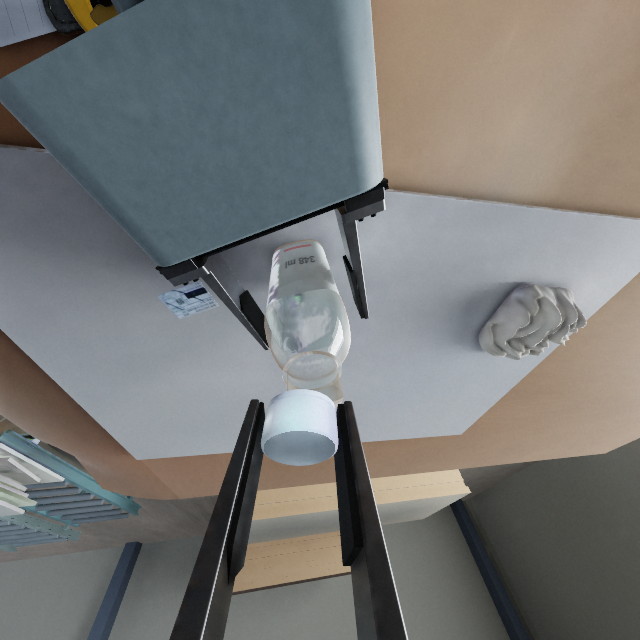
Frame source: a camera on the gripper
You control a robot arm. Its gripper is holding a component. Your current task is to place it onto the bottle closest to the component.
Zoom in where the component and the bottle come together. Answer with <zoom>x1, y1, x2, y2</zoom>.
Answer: <zoom>200, 360, 360, 520</zoom>
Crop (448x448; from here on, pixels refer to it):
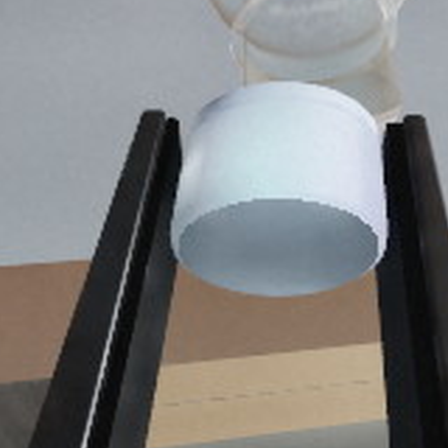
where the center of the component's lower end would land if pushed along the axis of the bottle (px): (283, 115)
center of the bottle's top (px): (324, 113)
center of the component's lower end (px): (284, 142)
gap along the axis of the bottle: 6 mm
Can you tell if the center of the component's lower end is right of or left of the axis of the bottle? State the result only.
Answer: left
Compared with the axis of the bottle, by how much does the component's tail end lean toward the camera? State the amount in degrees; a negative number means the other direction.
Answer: 4
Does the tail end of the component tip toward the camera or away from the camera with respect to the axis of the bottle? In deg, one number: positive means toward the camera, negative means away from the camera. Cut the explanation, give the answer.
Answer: 4
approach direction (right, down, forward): [-0.12, -0.62, 0.77]
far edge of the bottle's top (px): (325, 154)
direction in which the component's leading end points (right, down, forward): [-0.02, -0.57, 0.82]
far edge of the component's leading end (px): (290, 192)
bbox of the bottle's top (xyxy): [244, 66, 402, 154]
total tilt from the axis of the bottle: 7 degrees
